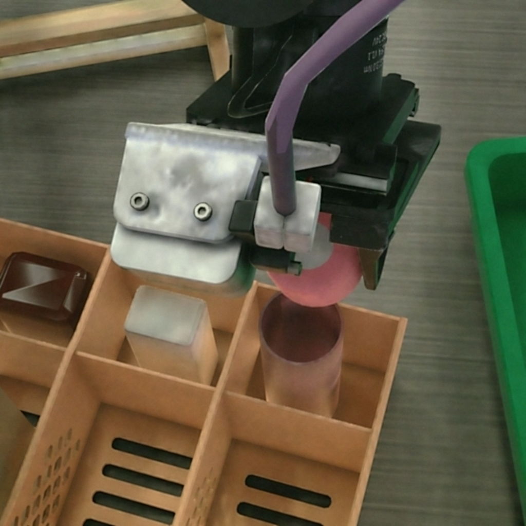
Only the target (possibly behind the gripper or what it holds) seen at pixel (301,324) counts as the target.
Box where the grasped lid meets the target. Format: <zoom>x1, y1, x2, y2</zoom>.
<zoom>190, 130, 430, 370</zoom>
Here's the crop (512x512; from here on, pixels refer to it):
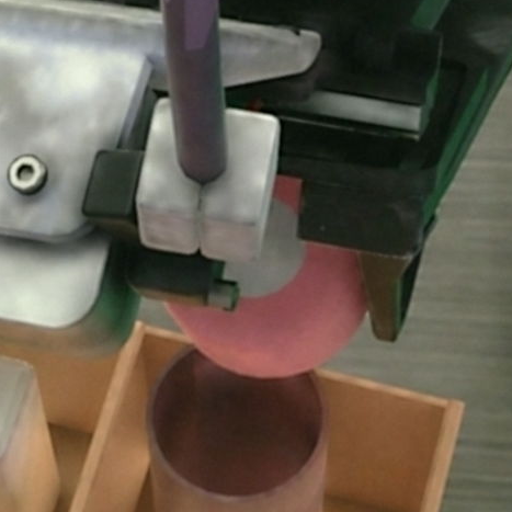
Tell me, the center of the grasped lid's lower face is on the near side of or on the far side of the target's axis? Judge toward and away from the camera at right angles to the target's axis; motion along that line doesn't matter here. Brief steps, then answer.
Bottom at (272, 277), target at (237, 416)
Gap along the axis ≈ 31.1 mm
Pushed straight on, it lands at (270, 335)
Its miss has a component of 80.7 px to the far side
Scale that way ≈ 4.07 px/mm
Offset = 80.7 / 4.07 = 19.8 mm
Answer: far side
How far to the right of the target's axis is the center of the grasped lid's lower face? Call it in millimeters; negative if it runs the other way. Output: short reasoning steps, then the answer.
Bottom at (272, 277), target at (237, 416)
Gap along the axis ≈ 31.1 mm
Pushed straight on, it lands at (270, 335)
Its miss has a component of 33.5 px right
Scale that way ≈ 4.42 px/mm
Offset = 33.5 / 4.42 = 7.6 mm
Answer: 7.6
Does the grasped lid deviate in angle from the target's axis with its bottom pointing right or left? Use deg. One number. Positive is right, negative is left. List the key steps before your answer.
Bottom at (272, 277)
10 mm back along its center line: (264, 265)
If it were straight, that would be at (272, 257)
The difference has a component of 7.5 px left
At about 4.73 px/mm, that's 7.5 / 4.73 = 1.6 mm
Its top leans asin(1.6 / 10) = 9° that way, so its bottom points right
Answer: 9
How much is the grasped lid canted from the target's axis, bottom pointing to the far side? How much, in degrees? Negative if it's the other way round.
10
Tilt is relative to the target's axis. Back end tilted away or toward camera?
toward
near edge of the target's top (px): (236, 504)
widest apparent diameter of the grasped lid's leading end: 205 px
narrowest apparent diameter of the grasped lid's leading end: 194 px
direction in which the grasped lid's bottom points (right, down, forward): [0.20, 0.26, 0.95]
